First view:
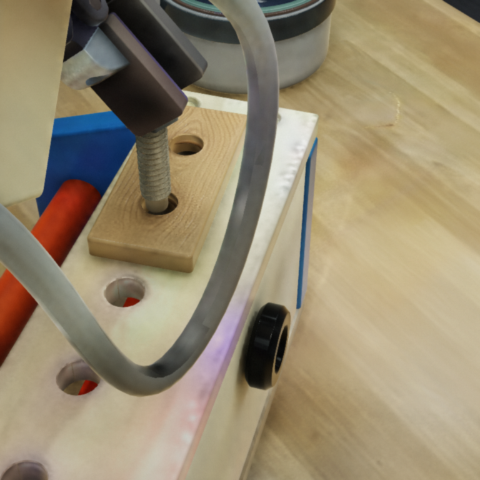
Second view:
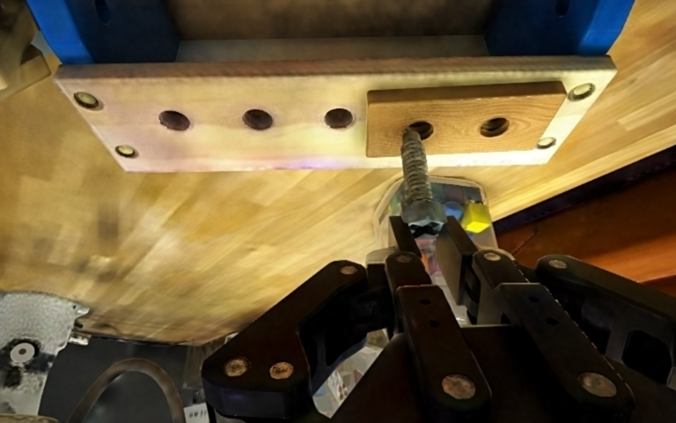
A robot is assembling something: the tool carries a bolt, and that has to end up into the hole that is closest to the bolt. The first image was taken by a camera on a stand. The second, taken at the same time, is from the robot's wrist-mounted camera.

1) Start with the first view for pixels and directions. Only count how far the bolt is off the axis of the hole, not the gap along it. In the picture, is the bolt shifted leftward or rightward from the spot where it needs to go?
It's shifted leftward.
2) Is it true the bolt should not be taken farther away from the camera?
No
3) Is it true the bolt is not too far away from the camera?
Yes
